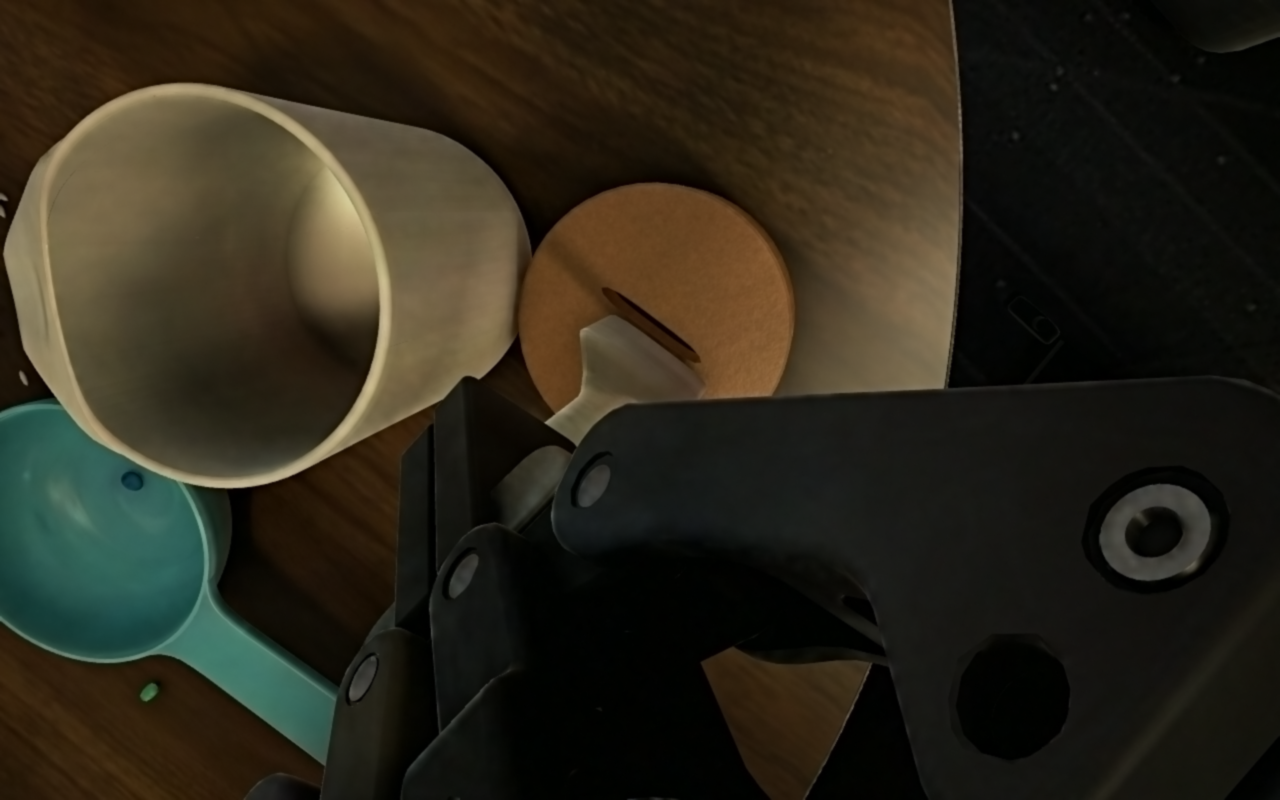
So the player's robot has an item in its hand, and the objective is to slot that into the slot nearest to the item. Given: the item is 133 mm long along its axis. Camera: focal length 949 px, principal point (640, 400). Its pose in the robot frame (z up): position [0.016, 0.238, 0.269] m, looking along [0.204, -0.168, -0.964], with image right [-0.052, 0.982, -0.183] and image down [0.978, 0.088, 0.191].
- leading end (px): (658, 351)
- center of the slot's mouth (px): (651, 325)
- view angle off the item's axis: 14 degrees
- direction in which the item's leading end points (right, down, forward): [0.19, -0.21, 0.96]
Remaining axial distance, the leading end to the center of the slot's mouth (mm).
Hard to tell when looking along the axis: about 0 to 6 mm. A side view would settle it.
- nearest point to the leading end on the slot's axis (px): (649, 325)
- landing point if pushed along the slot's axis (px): (659, 350)
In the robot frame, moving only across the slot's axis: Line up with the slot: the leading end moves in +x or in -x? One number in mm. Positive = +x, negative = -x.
-6
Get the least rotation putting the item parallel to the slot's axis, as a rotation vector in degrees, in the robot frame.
[-1, -1, 0]
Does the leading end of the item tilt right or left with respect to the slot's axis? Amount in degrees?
right, 1 degree
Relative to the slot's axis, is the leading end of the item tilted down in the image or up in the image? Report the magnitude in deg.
up, 1 degree
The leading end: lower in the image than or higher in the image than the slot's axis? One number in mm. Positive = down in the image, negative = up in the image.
7
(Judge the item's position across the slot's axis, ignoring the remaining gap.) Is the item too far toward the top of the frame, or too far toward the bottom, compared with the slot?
Too far toward the bottom
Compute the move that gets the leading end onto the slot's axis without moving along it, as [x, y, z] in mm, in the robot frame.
[-6.4, -2.7, 0.0]
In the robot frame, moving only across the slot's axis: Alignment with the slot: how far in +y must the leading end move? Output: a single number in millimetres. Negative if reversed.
-3
